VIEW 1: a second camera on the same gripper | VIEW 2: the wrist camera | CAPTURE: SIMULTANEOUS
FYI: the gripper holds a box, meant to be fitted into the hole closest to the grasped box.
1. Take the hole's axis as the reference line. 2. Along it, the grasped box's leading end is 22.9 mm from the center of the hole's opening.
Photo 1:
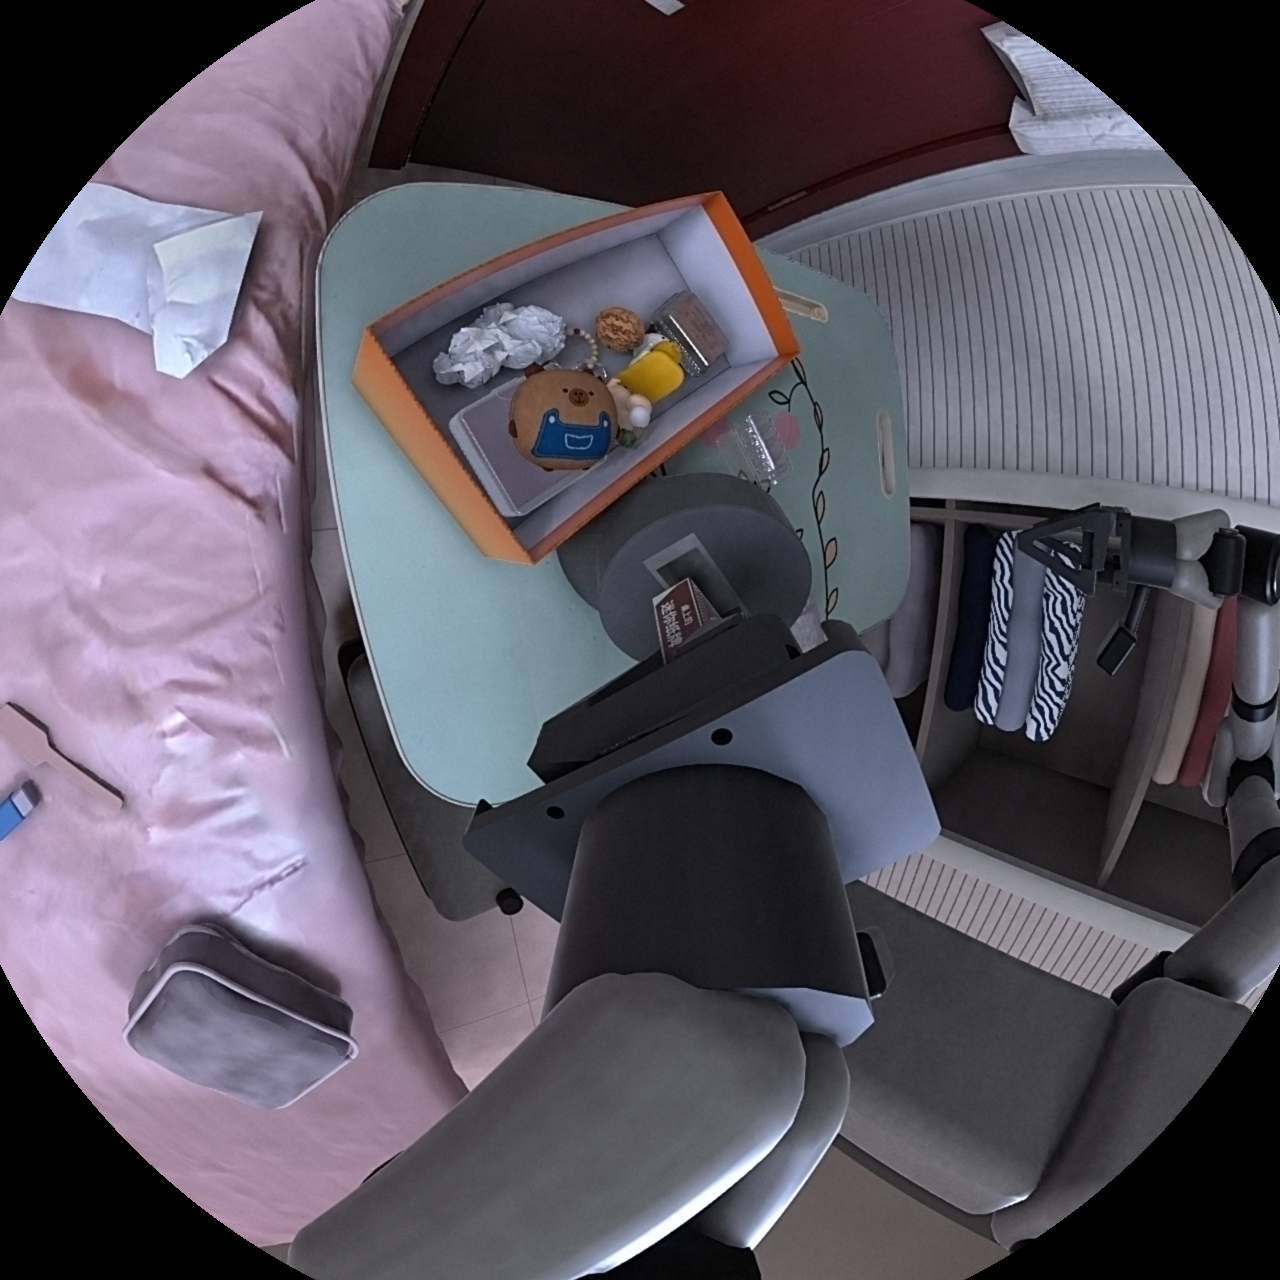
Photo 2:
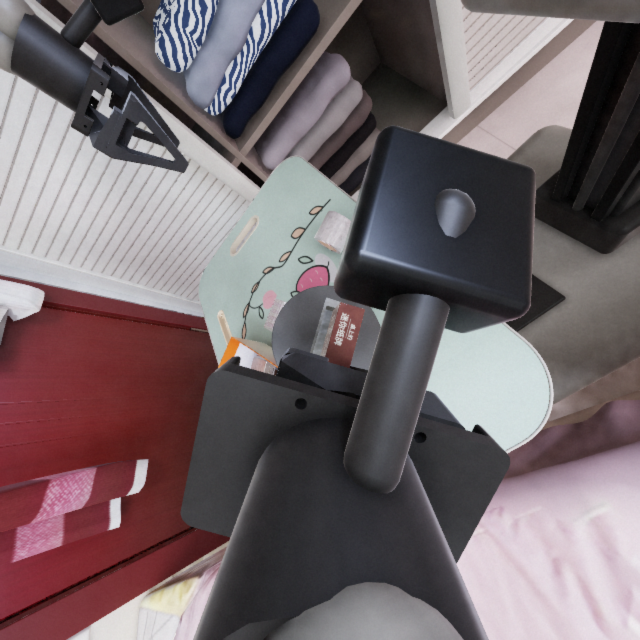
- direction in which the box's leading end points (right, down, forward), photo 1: [-0.10, -0.68, 0.72]
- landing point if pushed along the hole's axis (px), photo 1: (696, 597)
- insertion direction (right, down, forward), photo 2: [-0.10, 0.12, 0.99]
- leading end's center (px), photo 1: (705, 629)
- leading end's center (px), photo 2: (334, 346)
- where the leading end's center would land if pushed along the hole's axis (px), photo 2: (330, 346)

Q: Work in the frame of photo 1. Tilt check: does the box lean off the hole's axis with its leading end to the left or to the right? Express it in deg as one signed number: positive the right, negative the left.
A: -1

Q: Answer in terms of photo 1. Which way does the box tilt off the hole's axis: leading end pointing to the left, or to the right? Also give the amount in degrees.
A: left, 1°
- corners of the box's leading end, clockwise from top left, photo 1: (651, 598), (689, 576), (751, 657), (717, 674)
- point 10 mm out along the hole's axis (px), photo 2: (329, 339)
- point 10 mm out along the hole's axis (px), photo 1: (712, 614)
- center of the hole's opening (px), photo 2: (328, 339)

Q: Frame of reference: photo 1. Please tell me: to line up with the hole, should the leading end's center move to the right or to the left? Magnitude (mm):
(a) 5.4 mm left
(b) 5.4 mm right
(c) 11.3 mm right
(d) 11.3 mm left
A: b

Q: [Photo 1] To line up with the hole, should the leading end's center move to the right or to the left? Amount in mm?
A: right, 5.4 mm
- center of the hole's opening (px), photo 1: (708, 600)

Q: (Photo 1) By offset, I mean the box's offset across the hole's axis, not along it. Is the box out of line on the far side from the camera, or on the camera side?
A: On the camera side, 4.5 mm.

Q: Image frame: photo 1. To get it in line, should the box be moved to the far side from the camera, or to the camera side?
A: To the far side from the camera, 4.5 mm.
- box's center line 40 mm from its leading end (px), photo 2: (341, 346)
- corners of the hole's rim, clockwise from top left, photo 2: (326, 305), (347, 311), (329, 375), (307, 368)

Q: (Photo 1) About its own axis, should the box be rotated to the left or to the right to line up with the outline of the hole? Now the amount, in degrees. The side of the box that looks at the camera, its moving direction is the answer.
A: right, 1°

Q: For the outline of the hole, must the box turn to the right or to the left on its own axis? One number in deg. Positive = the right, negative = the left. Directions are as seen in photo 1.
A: 1
